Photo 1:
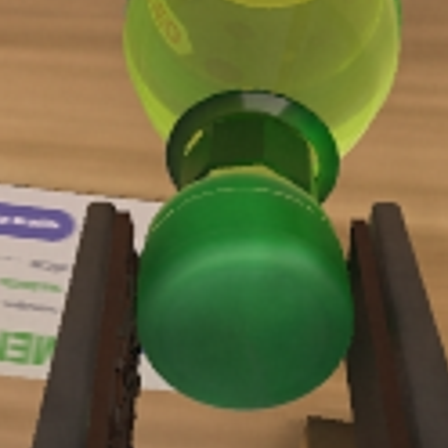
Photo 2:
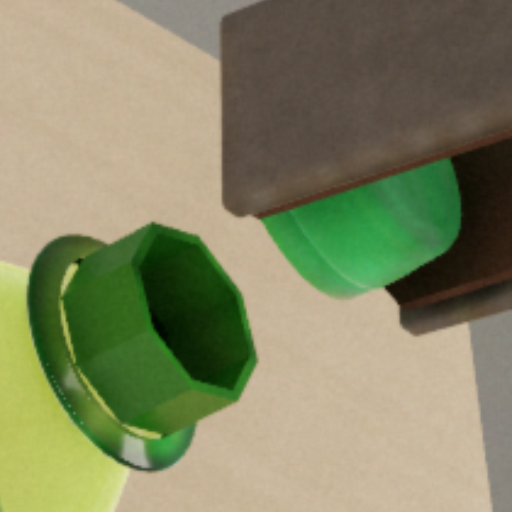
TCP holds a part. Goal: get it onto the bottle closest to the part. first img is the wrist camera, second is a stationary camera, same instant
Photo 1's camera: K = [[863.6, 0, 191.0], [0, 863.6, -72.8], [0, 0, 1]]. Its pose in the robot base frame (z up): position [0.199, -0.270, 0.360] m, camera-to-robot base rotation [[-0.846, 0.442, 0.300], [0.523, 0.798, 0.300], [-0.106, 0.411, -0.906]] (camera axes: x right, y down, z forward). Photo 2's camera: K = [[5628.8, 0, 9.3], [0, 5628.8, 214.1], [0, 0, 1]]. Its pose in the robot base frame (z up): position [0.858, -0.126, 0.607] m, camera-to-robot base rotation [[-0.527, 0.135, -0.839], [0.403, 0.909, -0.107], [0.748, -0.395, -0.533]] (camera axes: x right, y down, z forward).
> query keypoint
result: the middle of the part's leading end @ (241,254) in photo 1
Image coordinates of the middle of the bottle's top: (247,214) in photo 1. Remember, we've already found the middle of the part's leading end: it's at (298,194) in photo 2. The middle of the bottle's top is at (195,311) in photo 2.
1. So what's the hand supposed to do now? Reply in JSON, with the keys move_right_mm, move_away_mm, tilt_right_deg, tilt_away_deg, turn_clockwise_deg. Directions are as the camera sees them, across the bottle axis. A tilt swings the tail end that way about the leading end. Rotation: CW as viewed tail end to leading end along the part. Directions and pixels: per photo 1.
{"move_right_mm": 0.6, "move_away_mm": 8.6, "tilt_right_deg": -5, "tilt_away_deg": 5, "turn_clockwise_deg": 0}
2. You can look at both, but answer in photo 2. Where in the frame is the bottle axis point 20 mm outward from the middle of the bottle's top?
(319,248)
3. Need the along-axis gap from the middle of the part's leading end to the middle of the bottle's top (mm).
18 mm
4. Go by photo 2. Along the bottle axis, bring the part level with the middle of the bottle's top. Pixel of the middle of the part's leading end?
(187,251)
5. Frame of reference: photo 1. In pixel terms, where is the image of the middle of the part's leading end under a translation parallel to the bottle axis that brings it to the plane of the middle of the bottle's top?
(246,174)
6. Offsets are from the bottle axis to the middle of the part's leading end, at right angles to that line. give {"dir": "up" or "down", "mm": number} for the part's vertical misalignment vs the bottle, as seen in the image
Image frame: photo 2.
{"dir": "up", "mm": 7}
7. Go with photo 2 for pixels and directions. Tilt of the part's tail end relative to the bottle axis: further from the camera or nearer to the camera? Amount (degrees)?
further, 7°
